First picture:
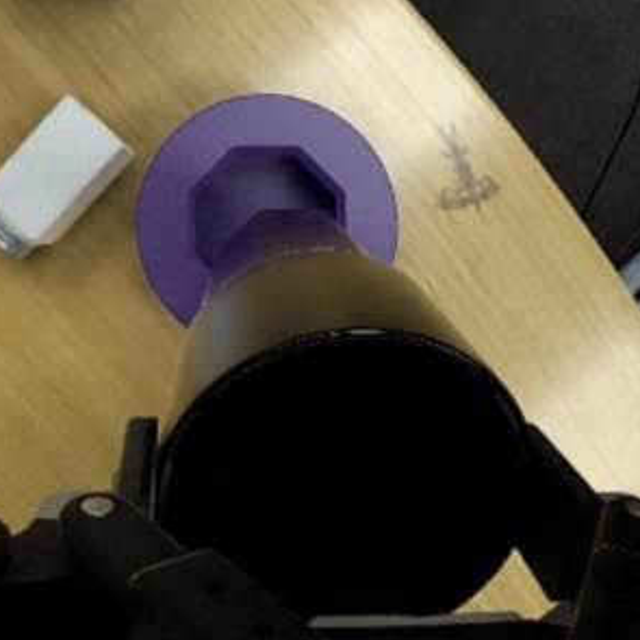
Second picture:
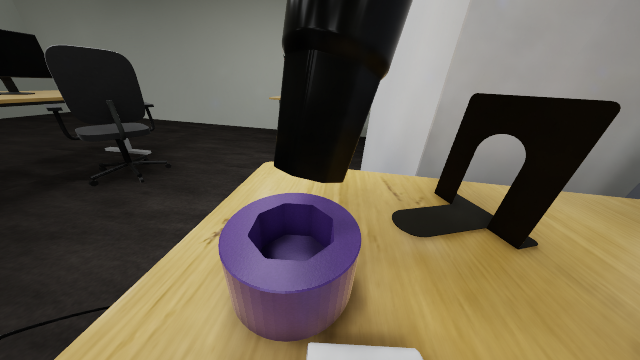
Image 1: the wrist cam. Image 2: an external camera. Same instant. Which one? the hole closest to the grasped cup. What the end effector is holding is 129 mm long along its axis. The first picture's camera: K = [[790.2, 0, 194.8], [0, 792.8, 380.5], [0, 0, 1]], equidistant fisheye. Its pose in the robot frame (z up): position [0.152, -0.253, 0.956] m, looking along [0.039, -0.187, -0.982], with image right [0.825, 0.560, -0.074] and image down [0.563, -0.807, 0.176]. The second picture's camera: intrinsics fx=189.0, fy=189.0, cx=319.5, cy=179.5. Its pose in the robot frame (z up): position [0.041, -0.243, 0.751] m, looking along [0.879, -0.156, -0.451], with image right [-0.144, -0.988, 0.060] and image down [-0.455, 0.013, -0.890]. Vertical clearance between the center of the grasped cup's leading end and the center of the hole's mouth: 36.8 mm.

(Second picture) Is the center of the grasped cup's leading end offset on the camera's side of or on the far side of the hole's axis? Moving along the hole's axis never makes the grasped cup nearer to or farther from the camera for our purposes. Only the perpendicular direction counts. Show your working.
Leading end at [309, 172], hole at [293, 226]
Gap along the axis ≈ 36.8 mm
Pushed straight in, it lands at [307, 212]
Its miss has a component of 14.3 px away from the camera
Scale that way ≈ 0.8 px/mm
Offset = 14.3 / 0.8 = 17.9 mm
Answer: far side
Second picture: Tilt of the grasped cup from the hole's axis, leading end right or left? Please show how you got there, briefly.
Leading end at [309, 172]
50 mm back along its center line: [325, 103]
If it were straight, that would be at [312, 100]
The difference has a component of 14.7 px right
At about 1.51 px/mm, that's 14.7 / 1.51 = 9.7 mm
Its back end leans asin(9.7 / 50) = 11° that way, so its leading end points left
Answer: left
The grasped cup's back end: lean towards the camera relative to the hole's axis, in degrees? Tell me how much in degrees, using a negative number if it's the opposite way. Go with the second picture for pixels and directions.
-13
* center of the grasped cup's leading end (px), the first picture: [290, 281]
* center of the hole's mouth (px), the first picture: [267, 224]
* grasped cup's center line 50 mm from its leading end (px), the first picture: [306, 342]
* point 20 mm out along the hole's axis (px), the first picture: [268, 223]
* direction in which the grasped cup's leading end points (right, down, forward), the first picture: [0.02, -0.45, 0.89]
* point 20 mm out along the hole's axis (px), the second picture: [293, 204]
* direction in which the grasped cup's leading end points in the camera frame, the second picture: [-0.23, 0.95, 0.22]
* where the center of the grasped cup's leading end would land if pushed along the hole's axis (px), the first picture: [285, 276]
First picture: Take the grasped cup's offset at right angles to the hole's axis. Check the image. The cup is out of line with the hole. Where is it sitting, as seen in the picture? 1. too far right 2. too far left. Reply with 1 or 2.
1
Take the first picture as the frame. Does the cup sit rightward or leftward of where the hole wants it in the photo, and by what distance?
Rightward, 7.2 mm
